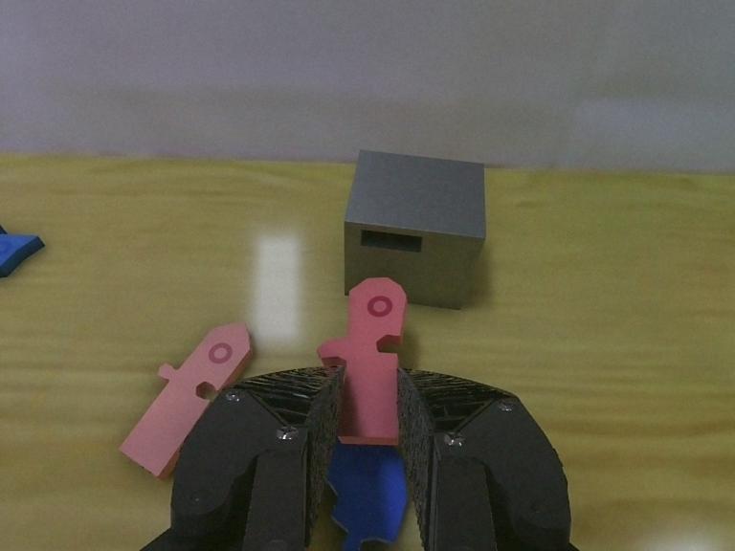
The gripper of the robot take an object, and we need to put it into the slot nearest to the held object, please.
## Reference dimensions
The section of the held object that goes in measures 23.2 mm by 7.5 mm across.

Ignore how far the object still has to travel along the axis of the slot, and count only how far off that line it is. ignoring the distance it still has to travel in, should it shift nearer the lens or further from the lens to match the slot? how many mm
nearer the lens, 11.5 mm
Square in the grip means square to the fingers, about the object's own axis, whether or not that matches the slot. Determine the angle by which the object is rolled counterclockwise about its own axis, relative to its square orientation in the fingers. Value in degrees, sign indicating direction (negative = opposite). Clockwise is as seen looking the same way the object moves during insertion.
8.1
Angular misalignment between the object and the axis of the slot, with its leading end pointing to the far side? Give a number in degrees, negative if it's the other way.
-0.4
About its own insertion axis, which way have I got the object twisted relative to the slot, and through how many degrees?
Counterclockwise, through 9.1 degrees.
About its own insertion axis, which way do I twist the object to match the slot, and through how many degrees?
Clockwise, through 9.1 degrees.
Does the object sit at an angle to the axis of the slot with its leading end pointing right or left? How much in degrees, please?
3.3° left
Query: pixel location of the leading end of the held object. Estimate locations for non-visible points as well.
[379, 282]
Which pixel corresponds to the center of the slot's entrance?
[391, 241]
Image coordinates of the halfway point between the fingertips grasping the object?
[369, 381]
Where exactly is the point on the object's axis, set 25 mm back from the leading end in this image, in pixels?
[375, 334]
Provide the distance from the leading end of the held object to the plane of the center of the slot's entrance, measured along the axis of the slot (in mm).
13.4
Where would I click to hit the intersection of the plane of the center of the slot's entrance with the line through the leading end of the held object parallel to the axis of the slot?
[382, 258]
